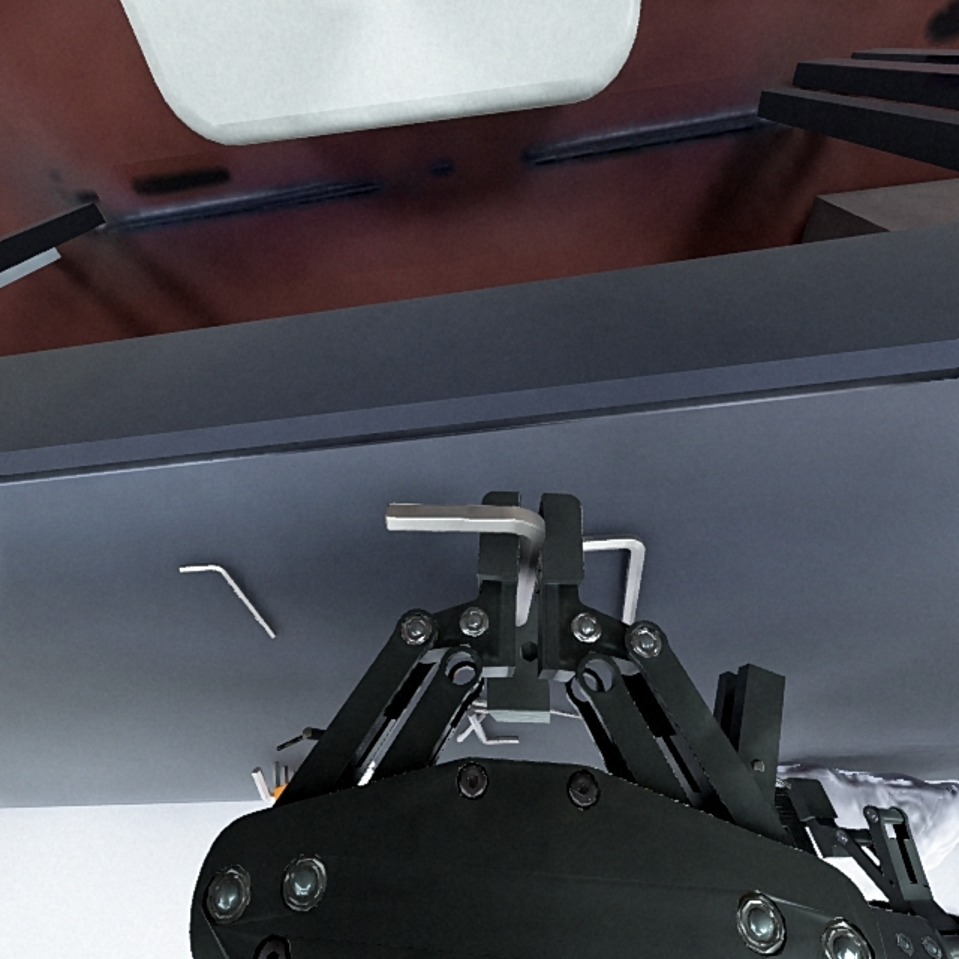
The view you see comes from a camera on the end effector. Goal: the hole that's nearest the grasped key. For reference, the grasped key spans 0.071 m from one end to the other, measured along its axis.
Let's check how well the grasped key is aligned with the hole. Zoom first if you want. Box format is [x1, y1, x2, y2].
[430, 560, 580, 710]
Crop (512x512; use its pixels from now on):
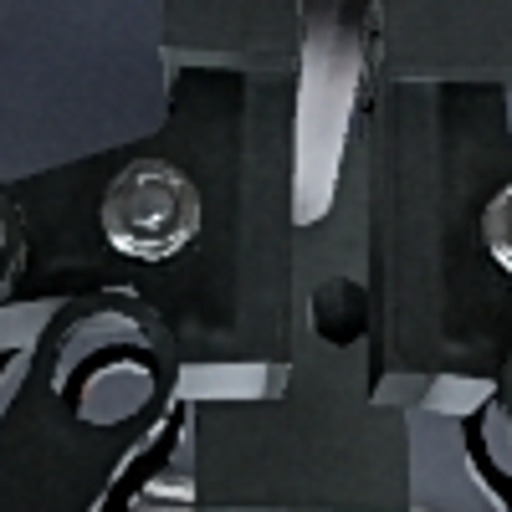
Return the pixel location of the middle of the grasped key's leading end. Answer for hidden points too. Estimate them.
(301, 196)
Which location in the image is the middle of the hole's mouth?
(340, 310)
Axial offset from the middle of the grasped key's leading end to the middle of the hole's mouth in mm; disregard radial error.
Unclear from nearly end-on: probably 24 to 43 mm. A side view would help.
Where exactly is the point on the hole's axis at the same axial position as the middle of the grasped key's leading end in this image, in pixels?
(331, 241)
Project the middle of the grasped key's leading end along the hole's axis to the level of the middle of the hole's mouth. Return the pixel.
(314, 271)
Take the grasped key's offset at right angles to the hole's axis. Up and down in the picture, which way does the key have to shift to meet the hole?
Down
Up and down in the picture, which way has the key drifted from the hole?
Up
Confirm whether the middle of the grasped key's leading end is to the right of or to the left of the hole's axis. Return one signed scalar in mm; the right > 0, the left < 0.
-3
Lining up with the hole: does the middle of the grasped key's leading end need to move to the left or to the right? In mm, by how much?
Right, 3 mm
